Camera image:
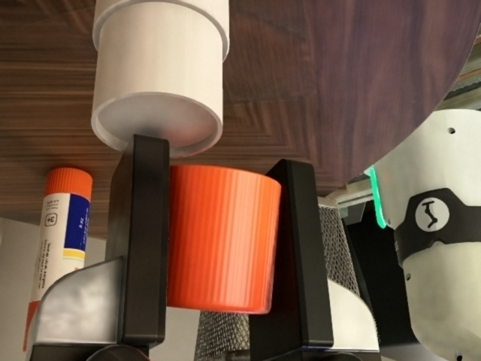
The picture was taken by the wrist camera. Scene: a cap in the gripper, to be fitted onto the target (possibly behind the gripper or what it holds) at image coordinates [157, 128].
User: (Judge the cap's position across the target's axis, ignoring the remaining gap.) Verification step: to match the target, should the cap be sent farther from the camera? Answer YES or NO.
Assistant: NO
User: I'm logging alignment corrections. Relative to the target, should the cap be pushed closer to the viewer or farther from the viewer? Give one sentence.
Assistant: It should be pushed closer to the viewer.
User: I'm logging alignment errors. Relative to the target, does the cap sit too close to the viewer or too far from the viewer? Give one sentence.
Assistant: It sits too far from the viewer.
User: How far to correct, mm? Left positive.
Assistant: 11.3 mm
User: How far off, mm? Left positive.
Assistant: -11.3 mm
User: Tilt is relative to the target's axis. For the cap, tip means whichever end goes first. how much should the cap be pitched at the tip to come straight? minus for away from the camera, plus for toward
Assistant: -14°
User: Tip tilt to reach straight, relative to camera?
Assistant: 14° away from the camera.
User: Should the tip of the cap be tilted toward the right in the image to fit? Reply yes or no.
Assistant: no
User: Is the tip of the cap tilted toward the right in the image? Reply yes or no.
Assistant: yes
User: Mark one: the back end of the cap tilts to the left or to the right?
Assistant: left
